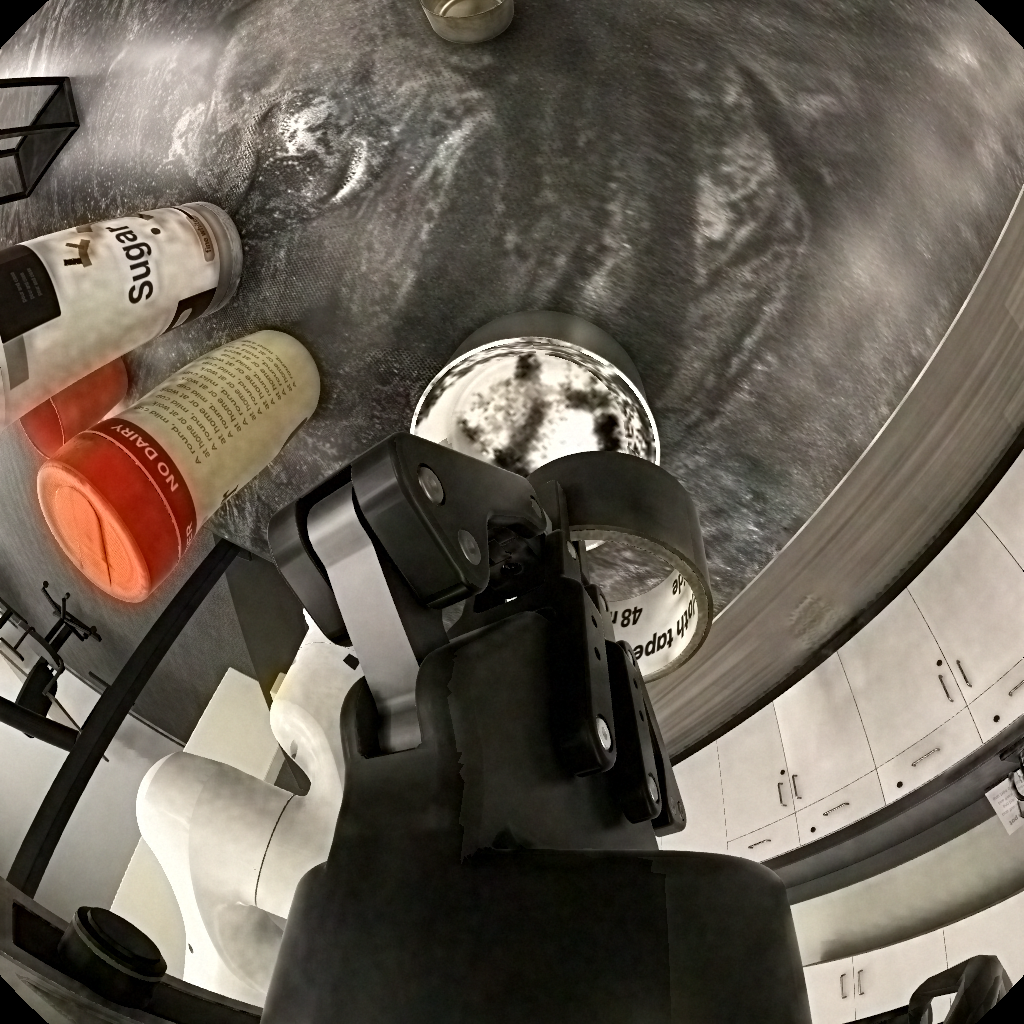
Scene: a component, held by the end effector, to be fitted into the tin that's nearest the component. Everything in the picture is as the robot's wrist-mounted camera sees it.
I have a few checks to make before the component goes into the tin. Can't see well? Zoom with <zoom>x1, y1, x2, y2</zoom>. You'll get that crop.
<zoom>290, 190, 910, 810</zoom>
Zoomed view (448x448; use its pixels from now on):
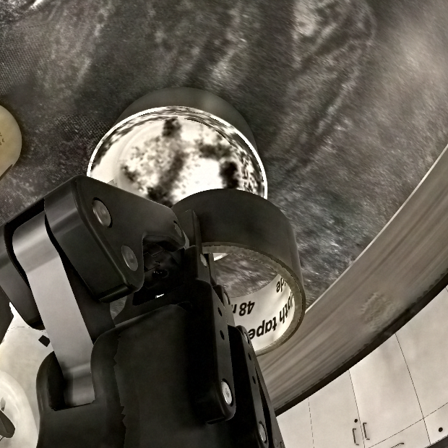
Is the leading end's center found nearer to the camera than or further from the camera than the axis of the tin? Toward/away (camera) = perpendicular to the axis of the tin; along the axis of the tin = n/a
Further
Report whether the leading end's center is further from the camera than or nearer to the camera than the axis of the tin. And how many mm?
21.3 mm further
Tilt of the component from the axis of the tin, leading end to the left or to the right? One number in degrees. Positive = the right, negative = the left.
3.7
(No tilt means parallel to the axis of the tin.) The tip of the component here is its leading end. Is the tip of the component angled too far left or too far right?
Too far right
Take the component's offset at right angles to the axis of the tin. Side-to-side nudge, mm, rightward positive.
-33.1 mm
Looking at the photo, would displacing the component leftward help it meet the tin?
Yes
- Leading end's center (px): [224, 252]
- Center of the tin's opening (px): [175, 196]
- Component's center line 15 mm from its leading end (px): [223, 268]
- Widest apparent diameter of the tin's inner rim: 175 px
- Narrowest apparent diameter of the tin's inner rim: 153 px
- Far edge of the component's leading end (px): [218, 302]
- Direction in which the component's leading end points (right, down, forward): [0.19, -0.57, 0.80]
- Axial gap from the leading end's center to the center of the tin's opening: 27.0 mm
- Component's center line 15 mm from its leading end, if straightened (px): [225, 268]
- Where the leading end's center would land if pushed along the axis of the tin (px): [224, 227]
